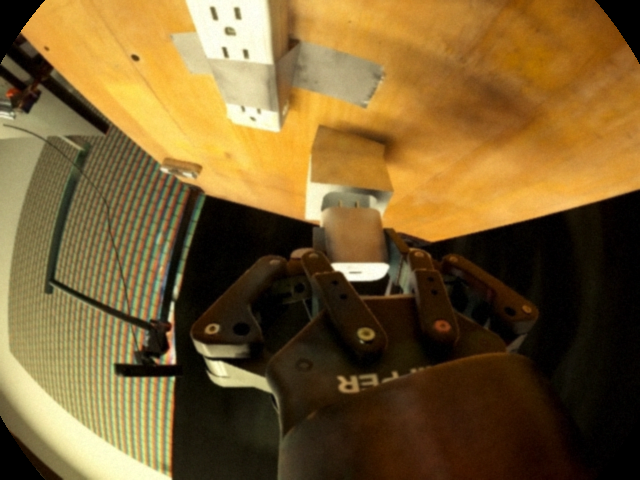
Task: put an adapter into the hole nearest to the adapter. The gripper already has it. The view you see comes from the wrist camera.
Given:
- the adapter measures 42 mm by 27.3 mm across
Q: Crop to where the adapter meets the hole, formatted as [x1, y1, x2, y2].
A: [270, 150, 420, 300]
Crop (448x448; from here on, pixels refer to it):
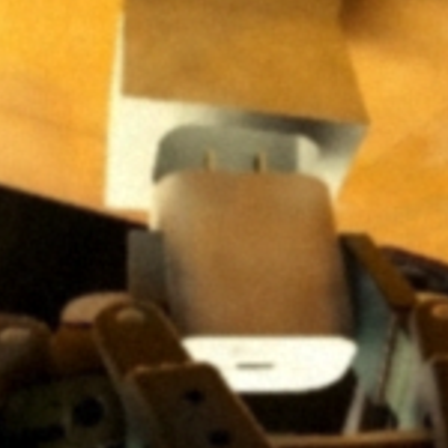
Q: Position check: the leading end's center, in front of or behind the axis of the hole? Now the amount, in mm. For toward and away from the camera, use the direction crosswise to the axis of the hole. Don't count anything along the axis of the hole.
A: in front, 9.2 mm
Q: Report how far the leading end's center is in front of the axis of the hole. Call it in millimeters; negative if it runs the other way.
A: 9.2
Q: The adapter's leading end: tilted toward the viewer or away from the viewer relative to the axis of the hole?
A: toward
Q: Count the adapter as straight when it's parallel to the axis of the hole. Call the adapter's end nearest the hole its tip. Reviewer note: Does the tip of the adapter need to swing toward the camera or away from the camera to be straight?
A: The tip needs to swing 5° away from the camera.
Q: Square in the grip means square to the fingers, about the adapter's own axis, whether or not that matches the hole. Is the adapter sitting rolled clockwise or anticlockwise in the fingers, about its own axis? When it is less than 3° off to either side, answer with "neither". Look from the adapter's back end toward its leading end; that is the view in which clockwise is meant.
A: neither
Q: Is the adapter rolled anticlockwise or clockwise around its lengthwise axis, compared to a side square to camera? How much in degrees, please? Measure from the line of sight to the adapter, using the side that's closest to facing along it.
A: clockwise, 13°
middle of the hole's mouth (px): x=235, y=168
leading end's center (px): x=233, y=154
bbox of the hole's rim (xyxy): [152, 124, 319, 207]
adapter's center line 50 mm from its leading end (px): x=251, y=334
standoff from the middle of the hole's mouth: 4.1 mm
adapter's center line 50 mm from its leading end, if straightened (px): x=251, y=324
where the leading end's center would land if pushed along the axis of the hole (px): x=231, y=143
